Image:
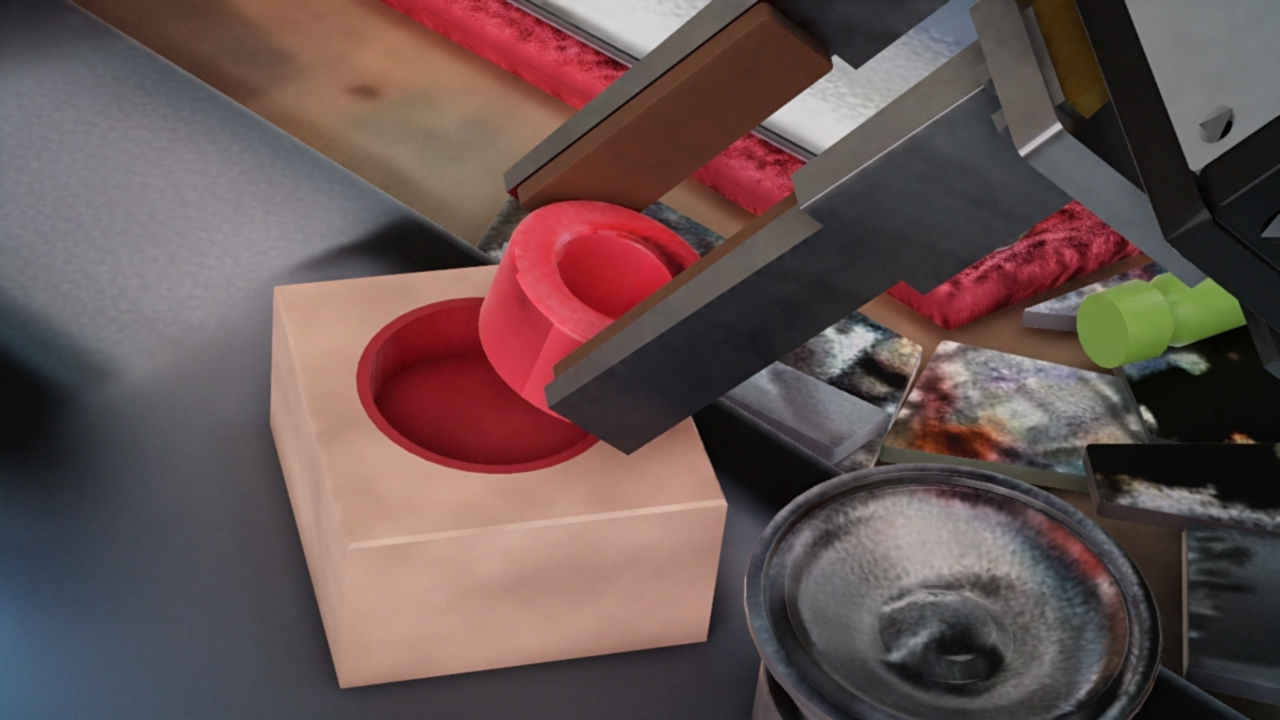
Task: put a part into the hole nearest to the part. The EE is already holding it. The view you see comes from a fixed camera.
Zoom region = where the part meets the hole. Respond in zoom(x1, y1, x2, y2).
zoom(250, 0, 870, 620)
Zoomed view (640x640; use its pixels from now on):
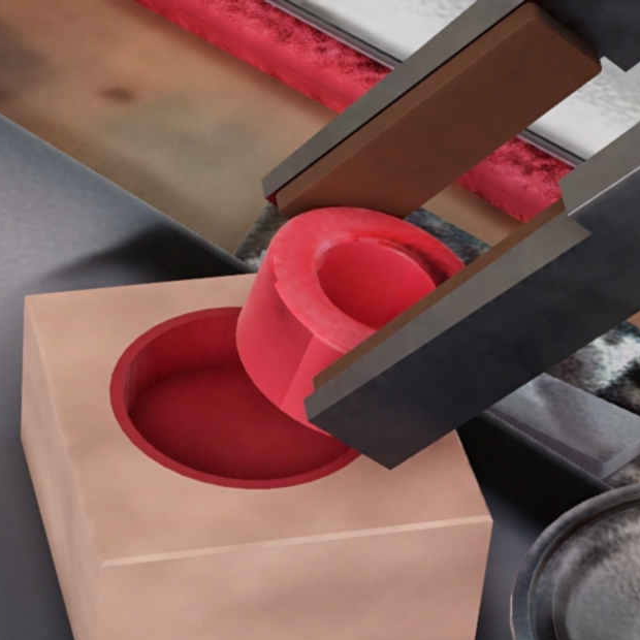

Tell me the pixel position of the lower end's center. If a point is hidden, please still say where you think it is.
(342, 364)

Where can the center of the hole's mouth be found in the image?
(247, 395)

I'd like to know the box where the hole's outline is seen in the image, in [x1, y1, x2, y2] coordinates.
[122, 314, 371, 480]

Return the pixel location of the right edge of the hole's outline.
(371, 407)

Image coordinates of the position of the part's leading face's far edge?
(349, 290)

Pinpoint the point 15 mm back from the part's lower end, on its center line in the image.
(379, 285)

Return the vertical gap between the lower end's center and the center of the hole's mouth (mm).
7.6 mm

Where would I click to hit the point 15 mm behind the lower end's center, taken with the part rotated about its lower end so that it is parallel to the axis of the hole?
(352, 278)

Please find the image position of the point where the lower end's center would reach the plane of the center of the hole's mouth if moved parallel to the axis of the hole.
(338, 405)

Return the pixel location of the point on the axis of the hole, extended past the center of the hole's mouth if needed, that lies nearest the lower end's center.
(251, 353)

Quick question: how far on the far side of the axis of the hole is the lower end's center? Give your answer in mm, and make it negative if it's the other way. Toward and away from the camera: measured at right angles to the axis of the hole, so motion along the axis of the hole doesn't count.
-0.4

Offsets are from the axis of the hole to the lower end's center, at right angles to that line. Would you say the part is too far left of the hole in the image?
No

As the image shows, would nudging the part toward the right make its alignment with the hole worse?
Yes

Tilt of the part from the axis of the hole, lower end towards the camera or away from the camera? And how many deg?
Away, 1.1 degrees

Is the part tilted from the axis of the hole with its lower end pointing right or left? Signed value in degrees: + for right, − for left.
-14.1

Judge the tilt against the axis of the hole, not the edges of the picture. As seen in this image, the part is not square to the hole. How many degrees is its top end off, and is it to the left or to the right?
14.1 degrees, to the right
